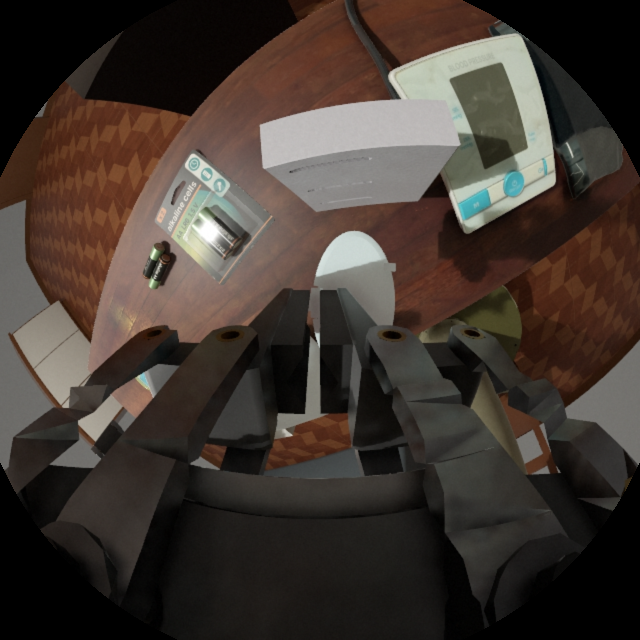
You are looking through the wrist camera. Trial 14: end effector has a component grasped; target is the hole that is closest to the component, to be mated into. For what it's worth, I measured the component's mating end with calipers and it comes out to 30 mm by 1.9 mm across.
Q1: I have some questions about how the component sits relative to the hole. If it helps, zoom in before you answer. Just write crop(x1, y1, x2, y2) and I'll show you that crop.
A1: crop(240, 150, 420, 330)
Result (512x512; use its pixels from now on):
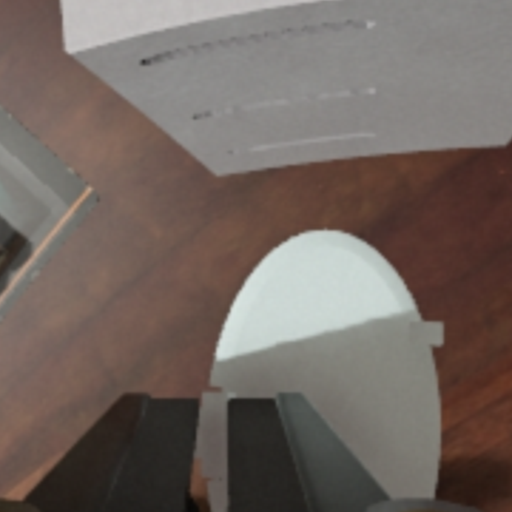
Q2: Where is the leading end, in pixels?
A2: (326, 230)
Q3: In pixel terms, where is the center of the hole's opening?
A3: (283, 101)
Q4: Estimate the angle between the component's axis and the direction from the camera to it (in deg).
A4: 74
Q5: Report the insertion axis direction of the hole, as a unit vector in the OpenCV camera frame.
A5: [-0.12, -0.97, -0.21]
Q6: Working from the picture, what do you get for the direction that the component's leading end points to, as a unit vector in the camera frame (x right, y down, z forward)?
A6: [0.02, -0.99, -0.10]
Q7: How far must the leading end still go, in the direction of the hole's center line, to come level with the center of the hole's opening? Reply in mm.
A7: 22.8 mm
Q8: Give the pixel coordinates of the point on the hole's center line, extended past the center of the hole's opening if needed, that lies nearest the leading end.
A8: (301, 231)
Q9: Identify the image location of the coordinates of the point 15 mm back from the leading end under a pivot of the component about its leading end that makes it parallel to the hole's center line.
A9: (337, 319)
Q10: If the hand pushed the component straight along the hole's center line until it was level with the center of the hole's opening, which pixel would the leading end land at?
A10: (308, 102)
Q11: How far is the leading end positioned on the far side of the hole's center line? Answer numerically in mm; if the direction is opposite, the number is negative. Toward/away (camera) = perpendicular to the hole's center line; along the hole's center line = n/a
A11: +1.8
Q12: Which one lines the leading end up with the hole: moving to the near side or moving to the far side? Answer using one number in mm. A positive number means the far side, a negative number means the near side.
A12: -1.8
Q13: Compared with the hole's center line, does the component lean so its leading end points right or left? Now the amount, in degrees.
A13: 7° right
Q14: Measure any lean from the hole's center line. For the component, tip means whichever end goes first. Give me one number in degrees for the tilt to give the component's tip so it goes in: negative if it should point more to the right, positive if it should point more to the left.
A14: +7°
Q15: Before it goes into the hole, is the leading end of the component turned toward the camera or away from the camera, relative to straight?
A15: away
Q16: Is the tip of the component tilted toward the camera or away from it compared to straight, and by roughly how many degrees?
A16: Away from the camera, 8°
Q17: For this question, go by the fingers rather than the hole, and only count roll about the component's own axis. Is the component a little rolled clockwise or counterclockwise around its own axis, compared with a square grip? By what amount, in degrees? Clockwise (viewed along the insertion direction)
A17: 7° counterclockwise
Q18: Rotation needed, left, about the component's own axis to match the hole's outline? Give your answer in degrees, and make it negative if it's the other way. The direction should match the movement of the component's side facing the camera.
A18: +6
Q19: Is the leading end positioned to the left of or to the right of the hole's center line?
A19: Right
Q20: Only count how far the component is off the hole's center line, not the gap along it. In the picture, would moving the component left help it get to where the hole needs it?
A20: Yes
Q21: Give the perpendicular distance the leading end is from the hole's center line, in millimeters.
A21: 4.5
